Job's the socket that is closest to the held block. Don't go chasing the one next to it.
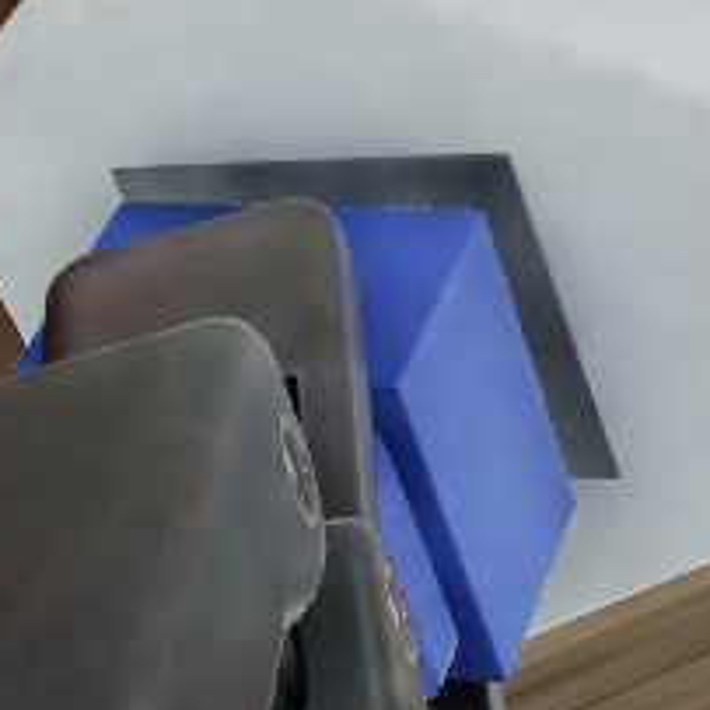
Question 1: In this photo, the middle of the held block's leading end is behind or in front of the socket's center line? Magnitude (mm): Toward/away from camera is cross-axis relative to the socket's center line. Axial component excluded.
2 mm behind
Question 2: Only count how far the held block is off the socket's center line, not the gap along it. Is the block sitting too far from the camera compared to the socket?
Yes
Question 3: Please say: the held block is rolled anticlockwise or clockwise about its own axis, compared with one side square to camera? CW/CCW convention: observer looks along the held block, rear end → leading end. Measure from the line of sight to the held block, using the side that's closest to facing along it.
anticlockwise
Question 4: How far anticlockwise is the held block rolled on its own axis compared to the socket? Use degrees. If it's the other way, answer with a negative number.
-2
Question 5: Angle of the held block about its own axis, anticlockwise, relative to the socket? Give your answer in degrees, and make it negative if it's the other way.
-2
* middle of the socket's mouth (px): (367, 325)
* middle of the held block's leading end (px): (352, 352)
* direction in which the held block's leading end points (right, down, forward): [0.36, -0.65, 0.67]
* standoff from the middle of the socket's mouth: 2 mm
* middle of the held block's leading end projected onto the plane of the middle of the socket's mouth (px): (359, 336)
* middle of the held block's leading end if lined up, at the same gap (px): (360, 341)
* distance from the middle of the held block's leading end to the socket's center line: 2 mm
